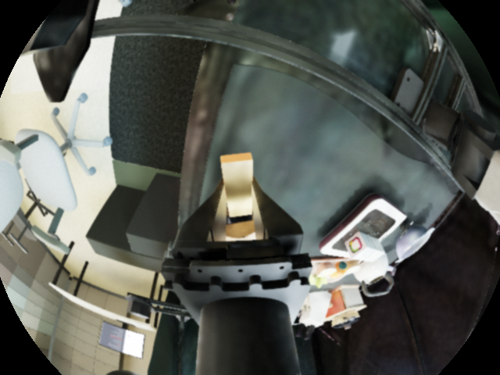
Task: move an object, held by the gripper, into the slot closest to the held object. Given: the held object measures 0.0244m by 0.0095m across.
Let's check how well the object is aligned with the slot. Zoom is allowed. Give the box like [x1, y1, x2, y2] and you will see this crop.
[170, 150, 280, 260]
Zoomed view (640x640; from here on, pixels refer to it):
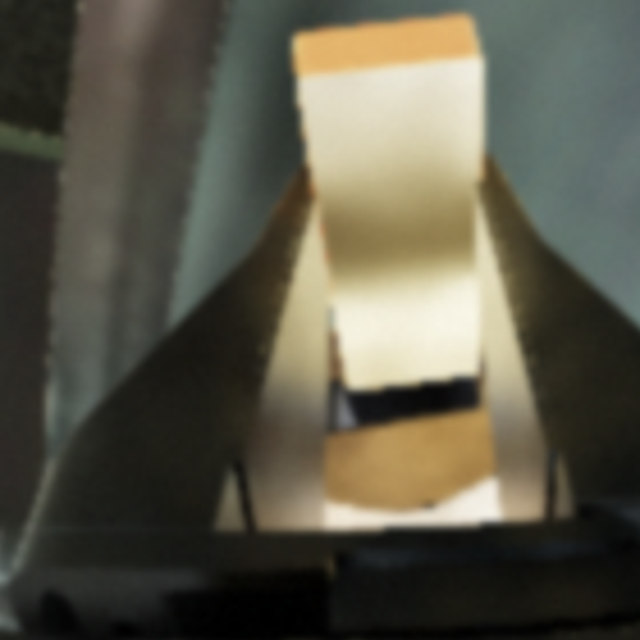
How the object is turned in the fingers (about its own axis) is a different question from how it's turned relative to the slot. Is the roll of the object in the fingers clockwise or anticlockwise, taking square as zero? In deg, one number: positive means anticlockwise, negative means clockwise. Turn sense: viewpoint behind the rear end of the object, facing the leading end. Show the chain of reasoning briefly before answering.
Across its leading end, its midline runs from (345, 370) to (475, 353)
Square in the fingers, that would run from (344, 364) to (476, 358)
So it's rolled about 6° anticlockwise
=> +6
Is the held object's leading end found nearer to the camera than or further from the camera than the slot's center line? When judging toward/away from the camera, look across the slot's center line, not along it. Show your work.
Leading end at (410, 362), slot at (407, 394)
Gap along the axis ≈ 4.4 mm
Pushed straight in, it lands at (415, 377)
Its miss has a component of 13.0 px further from the camera
Scale that way ≈ 3.83 px/mm
Offset = 13.0 / 3.83 = 3.4 mm
=> further
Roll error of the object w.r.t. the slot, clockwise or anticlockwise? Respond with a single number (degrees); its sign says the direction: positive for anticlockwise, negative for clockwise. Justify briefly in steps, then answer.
Across its leading end, its midline runs from (345, 370) to (475, 353)
Matched to the slot, that would run from (344, 365) to (476, 358)
So it's rolled about 5° anticlockwise
=> +5
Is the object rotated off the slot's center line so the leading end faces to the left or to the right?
left
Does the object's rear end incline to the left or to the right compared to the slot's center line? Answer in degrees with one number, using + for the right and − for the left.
+8
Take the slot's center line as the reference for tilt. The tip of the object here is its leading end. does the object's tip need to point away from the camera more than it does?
no
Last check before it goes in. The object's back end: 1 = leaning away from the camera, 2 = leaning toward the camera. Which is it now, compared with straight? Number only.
2
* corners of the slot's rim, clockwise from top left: (338, 381), (476, 359), (480, 406), (336, 429)
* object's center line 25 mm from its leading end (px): (403, 278)
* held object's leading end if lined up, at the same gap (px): (401, 378)
